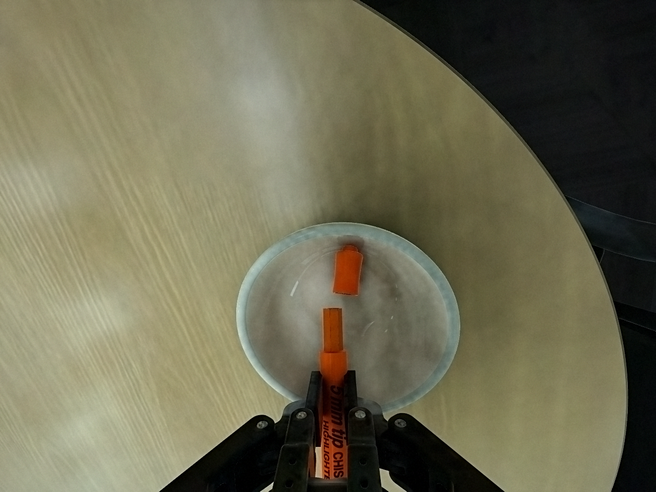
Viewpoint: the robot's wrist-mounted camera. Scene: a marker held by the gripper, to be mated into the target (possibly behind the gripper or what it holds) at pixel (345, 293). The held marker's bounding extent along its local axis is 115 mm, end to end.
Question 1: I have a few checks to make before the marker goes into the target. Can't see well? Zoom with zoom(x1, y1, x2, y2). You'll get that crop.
zoom(280, 250, 410, 380)
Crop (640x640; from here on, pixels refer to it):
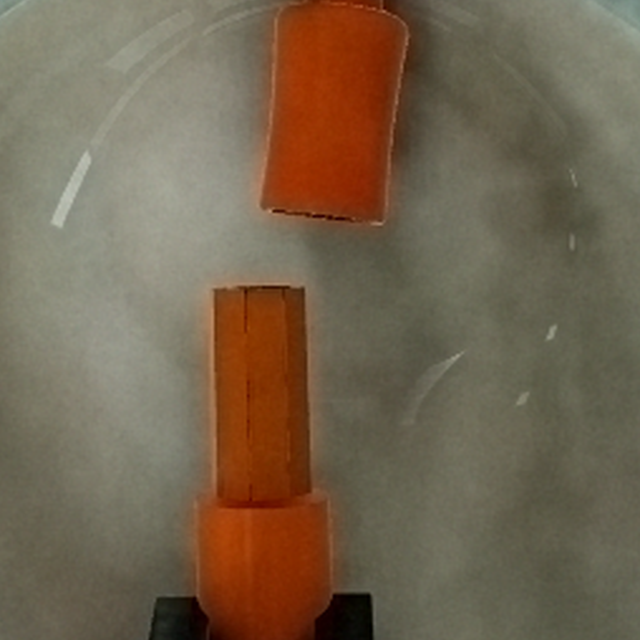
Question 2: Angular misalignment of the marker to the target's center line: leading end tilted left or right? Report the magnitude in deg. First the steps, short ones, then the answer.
Leading end at [256, 287]
30 mm back along its center line: [262, 520]
If it were straight, that would be at [229, 518]
The difference has a component of 32.7 px right
At about 7.56 px/mm, that's 32.7 / 7.56 = 4.3 mm
Its tail end leans asin(4.3 / 30) = 8° that way, so its leading end points left
=> left, 8°
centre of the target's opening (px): [321, 216]
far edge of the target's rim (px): [320, 218]
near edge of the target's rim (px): [323, 214]
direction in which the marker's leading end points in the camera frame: [-0.03, -0.98, 0.19]
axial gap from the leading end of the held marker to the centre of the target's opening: 10.5 mm
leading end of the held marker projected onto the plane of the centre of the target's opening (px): [265, 209]
